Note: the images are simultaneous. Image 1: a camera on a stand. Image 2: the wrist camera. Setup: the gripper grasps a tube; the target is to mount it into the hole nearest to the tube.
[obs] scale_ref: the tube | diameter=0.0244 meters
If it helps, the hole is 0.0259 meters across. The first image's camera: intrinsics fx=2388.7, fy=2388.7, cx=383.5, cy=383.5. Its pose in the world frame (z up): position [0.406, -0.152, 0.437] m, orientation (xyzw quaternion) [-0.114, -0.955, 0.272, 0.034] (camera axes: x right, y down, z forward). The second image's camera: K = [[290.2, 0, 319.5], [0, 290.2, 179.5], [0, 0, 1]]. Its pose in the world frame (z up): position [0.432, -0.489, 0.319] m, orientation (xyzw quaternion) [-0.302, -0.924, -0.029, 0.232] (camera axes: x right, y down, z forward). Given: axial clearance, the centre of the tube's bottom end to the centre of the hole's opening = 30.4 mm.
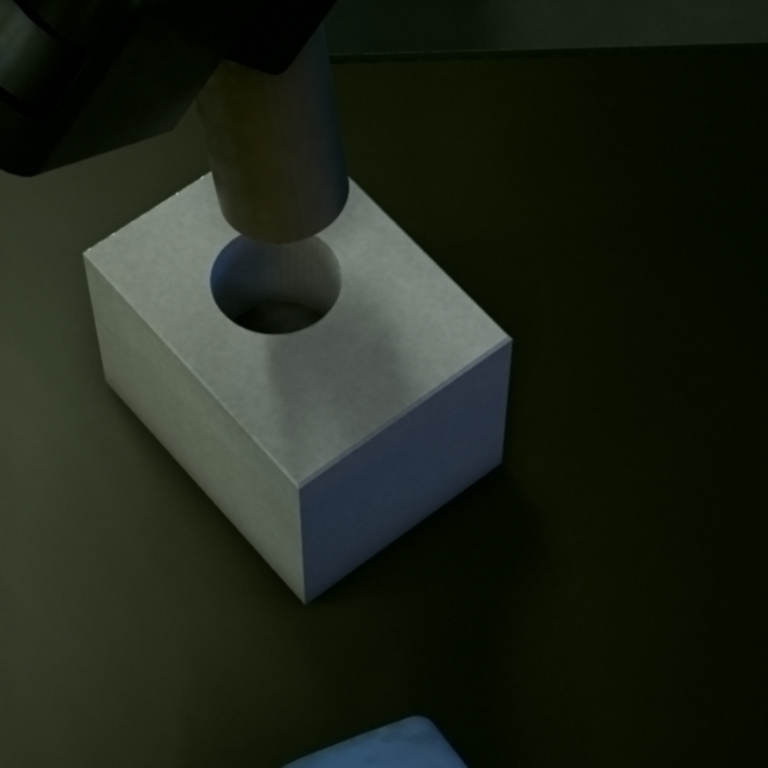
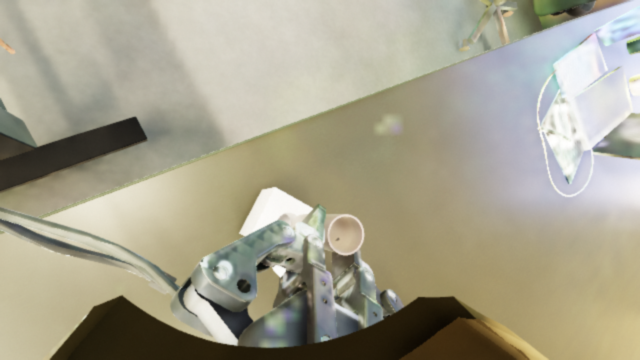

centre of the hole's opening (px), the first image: [276, 279]
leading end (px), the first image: [284, 192]
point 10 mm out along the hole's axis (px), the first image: [274, 249]
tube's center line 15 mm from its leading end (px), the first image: [273, 139]
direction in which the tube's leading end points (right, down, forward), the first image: [0.09, 0.58, 0.81]
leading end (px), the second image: [303, 227]
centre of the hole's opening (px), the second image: [288, 225]
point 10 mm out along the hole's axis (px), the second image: [292, 226]
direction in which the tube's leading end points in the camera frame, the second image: [-0.34, 0.11, 0.93]
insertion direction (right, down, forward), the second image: [-0.45, 0.09, 0.89]
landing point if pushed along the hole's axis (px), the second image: [291, 226]
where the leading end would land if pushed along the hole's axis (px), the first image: [289, 284]

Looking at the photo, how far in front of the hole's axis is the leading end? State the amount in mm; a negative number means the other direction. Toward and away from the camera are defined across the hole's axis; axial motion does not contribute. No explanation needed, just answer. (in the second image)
-2.9

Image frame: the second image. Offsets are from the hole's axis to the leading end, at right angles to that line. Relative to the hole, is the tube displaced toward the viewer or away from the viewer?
Away from the viewer

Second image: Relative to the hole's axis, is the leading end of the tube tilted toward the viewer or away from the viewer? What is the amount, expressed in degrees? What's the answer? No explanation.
away, 7 degrees

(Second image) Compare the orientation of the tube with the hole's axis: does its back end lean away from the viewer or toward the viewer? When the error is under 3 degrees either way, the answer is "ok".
toward

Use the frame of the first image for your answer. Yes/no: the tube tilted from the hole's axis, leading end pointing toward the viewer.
yes

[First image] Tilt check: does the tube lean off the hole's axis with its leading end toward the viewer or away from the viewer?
toward
